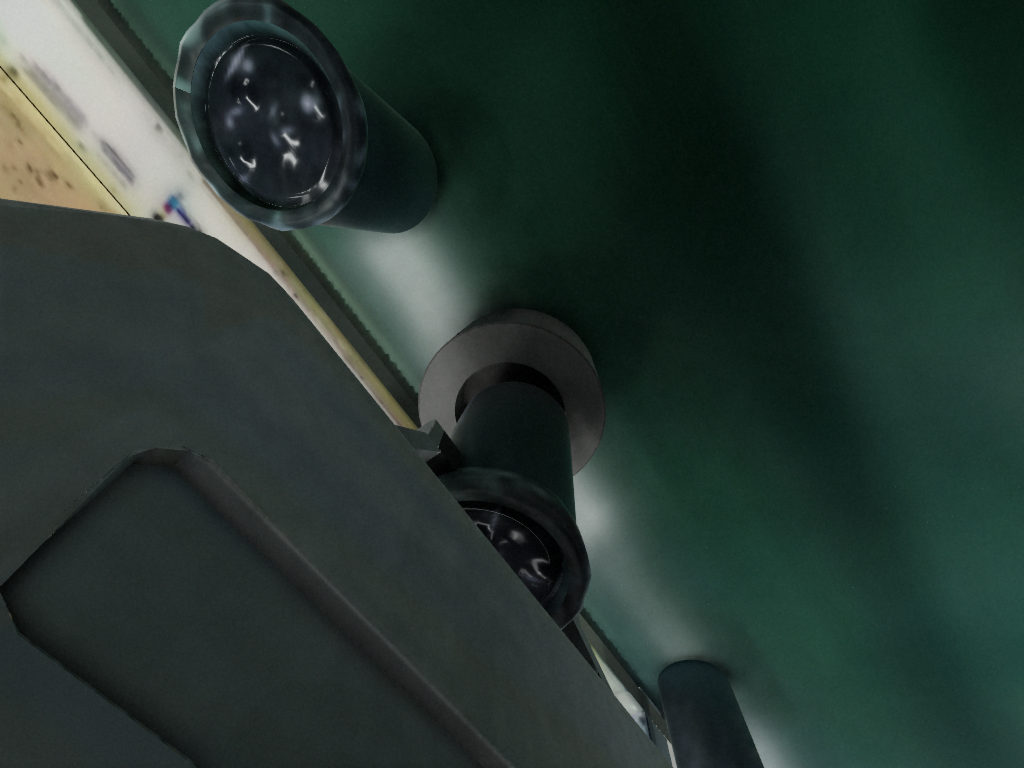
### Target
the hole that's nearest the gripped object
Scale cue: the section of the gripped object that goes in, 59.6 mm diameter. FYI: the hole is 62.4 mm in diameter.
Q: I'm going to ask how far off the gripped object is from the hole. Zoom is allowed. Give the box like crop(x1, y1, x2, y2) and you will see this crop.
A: crop(350, 280, 660, 590)
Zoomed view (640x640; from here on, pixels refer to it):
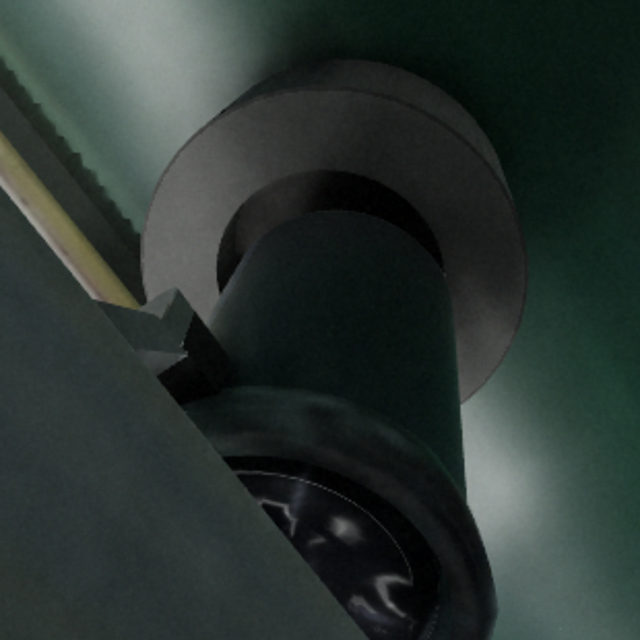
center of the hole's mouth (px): [328, 280]
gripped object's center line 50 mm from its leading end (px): [314, 421]
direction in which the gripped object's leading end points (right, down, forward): [0.12, -0.34, 0.93]
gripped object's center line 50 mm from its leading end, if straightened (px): [315, 421]
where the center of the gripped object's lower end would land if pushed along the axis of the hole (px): [342, 302]
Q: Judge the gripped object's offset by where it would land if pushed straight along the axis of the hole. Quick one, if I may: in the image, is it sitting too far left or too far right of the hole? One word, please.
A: right
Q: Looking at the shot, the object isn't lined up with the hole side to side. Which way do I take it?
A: Left
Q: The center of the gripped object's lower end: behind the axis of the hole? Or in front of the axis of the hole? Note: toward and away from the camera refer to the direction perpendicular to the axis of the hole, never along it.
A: behind
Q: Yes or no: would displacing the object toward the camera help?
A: Yes
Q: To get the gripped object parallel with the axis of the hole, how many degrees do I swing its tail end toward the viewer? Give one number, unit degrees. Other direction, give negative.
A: 0
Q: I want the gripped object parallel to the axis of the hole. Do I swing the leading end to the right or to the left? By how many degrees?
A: 0°
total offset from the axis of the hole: 7.6 mm
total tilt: 0°
